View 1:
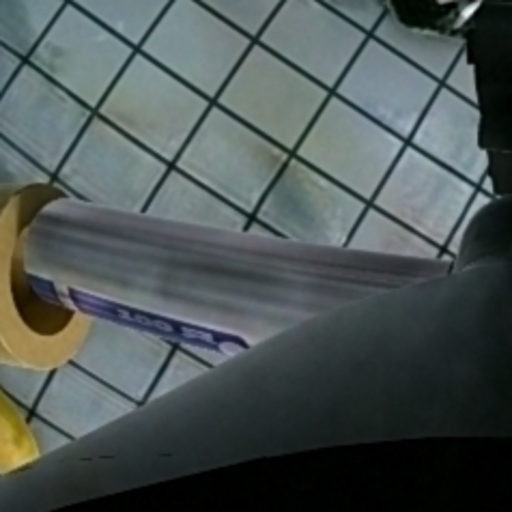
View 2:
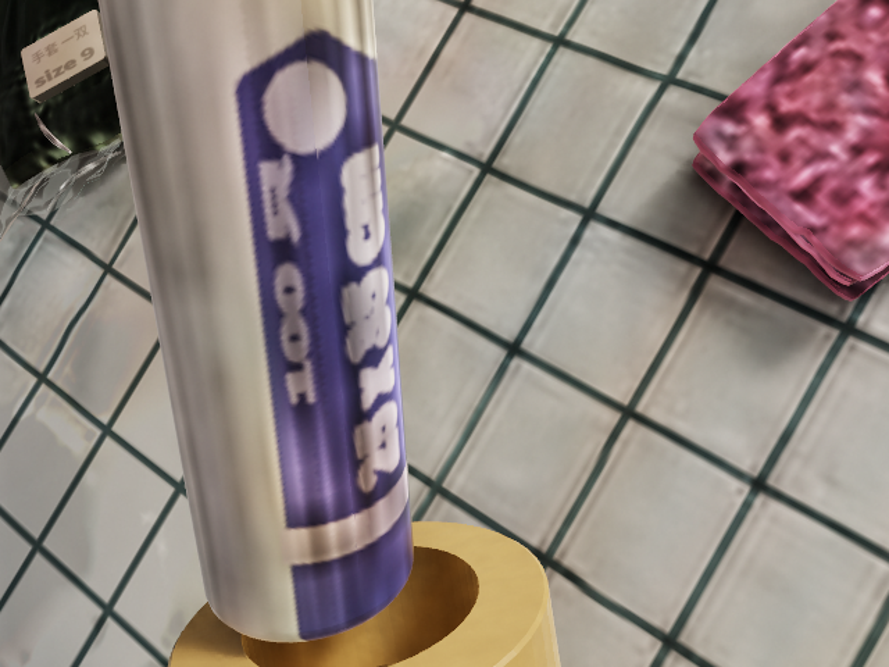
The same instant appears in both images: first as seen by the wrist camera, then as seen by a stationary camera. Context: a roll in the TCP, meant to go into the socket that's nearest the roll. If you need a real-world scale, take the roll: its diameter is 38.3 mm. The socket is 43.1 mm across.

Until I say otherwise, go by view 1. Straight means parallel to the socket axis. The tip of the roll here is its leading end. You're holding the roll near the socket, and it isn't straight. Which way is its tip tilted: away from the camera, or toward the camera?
away
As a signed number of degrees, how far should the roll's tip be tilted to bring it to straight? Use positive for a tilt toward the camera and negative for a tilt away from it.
+6°
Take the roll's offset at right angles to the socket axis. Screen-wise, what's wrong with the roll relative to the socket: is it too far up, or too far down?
It's too far up on the screen.
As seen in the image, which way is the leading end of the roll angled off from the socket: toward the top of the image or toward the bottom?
top
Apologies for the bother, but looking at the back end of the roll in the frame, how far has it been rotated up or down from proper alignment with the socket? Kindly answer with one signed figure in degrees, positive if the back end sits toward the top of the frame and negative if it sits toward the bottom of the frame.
-10°
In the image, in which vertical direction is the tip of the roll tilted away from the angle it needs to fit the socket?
Up
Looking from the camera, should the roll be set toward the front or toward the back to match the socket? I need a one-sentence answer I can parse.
It should be set toward the front.
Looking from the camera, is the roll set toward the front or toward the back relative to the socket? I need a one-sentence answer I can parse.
It is set toward the back.
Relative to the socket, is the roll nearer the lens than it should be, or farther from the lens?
Farther
